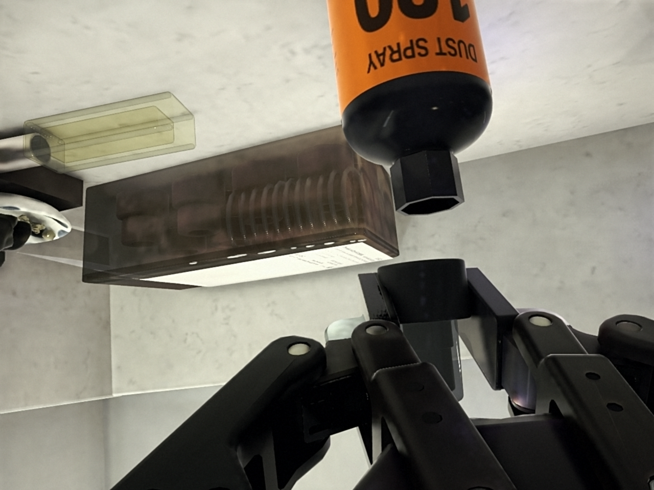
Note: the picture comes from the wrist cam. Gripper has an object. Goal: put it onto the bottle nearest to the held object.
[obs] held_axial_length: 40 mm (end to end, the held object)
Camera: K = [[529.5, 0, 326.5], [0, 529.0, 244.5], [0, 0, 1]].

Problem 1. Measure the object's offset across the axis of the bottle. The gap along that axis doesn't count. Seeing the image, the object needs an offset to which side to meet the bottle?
The right
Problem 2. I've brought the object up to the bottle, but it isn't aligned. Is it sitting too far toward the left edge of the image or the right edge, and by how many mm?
The left edge, 5 mm
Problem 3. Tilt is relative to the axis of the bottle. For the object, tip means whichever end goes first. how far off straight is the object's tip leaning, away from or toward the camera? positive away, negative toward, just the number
-4°
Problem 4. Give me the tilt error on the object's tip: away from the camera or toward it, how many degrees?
Toward the camera, 4°
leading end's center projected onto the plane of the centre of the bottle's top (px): (412, 209)
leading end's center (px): (420, 263)
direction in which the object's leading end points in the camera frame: [-0.08, -0.99, 0.13]
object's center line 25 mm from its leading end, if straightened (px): (432, 348)
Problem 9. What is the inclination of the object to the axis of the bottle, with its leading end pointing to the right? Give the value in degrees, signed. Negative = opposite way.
2
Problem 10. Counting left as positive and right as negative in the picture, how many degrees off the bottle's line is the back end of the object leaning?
2°
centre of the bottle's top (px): (429, 206)
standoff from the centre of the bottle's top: 17 mm
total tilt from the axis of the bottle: 5°
